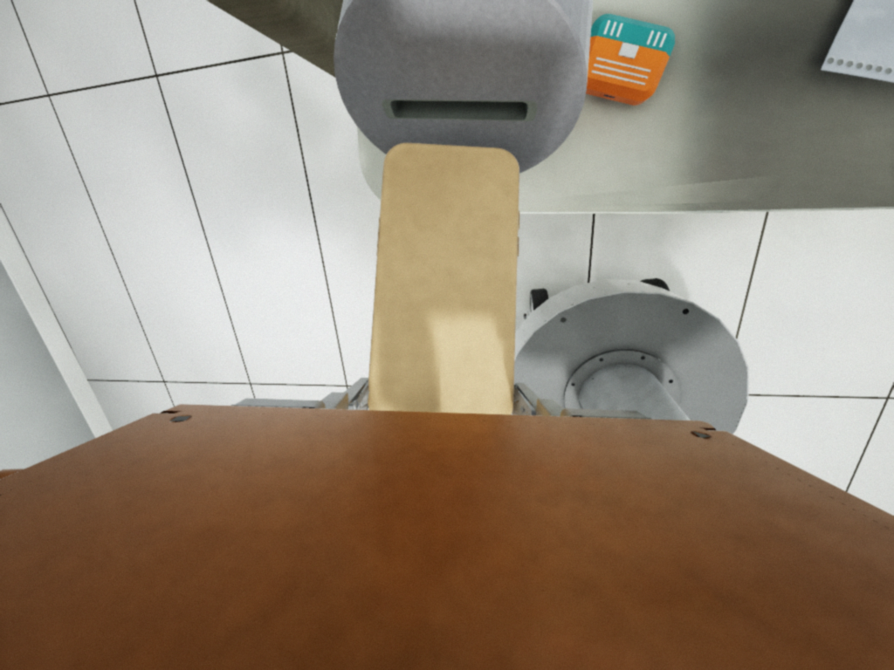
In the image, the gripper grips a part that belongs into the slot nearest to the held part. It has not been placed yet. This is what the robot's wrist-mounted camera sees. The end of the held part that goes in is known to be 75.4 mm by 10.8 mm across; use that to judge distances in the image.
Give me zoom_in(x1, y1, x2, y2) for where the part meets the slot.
zoom_in(220, 20, 630, 430)
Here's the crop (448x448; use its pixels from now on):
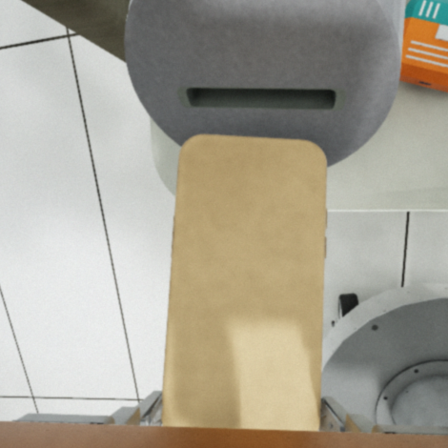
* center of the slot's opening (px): (259, 98)
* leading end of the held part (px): (254, 141)
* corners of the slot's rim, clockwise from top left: (184, 87), (337, 89), (334, 109), (190, 106)
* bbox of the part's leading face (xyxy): [194, 131, 313, 150]
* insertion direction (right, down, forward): [0.12, -0.98, 0.14]
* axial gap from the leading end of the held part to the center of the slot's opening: 21 mm
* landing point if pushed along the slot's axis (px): (258, 105)

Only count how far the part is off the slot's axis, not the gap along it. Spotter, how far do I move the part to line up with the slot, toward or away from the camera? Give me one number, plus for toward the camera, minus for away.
+4 mm

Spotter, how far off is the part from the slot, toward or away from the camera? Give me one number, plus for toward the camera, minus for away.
-4 mm

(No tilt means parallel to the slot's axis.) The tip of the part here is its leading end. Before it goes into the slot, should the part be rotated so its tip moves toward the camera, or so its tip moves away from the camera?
It should be rotated so its tip moves away from the camera.

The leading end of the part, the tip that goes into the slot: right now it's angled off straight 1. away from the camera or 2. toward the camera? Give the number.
2

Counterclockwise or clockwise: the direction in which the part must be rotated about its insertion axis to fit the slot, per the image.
counterclockwise

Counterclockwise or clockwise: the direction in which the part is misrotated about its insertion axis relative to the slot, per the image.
clockwise

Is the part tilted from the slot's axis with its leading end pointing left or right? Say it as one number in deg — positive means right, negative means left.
-4.6

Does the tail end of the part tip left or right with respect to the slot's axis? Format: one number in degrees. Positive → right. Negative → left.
+4.6

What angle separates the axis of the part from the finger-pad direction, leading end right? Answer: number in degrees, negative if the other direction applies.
+0.7
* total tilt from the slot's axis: 5.1°
